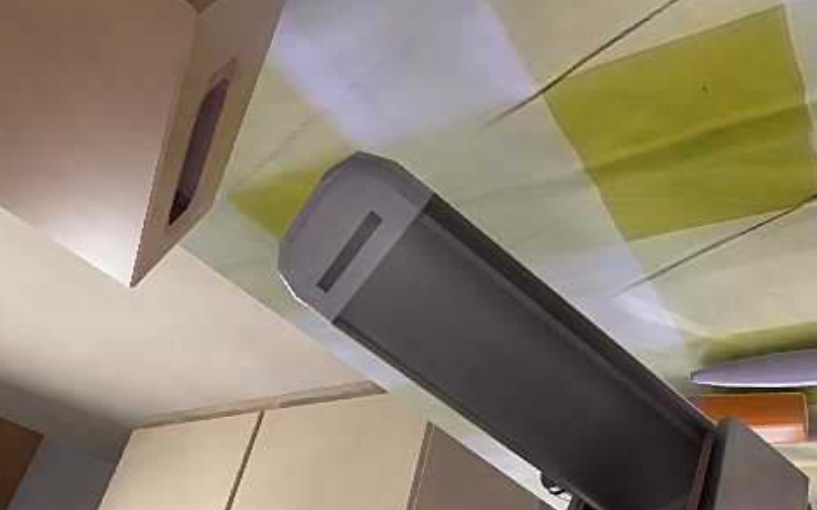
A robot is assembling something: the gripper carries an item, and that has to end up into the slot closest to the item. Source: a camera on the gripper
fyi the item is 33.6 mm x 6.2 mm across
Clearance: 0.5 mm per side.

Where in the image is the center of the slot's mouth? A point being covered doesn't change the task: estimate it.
(195, 158)
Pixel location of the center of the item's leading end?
(304, 205)
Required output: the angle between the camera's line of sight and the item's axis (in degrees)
85 degrees
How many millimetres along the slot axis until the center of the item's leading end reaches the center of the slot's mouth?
15 mm
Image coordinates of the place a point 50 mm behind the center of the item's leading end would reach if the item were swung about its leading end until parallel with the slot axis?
(543, 382)
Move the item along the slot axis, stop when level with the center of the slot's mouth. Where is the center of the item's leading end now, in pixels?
(215, 140)
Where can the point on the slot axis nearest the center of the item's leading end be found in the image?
(287, 225)
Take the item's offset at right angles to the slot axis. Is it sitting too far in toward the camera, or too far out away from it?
Too far out away from it
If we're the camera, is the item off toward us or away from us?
away from us
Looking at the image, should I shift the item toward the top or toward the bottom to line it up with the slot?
Shift it toward the bottom of the image.
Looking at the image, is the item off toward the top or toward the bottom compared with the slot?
It's off toward the top of the image.
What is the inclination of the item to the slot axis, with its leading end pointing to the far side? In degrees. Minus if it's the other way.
0
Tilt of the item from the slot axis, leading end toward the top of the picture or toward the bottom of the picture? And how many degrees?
Up, 1 degree
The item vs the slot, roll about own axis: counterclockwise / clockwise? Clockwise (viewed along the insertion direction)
Clockwise
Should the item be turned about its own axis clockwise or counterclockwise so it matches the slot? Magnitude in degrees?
Counterclockwise, 15 degrees
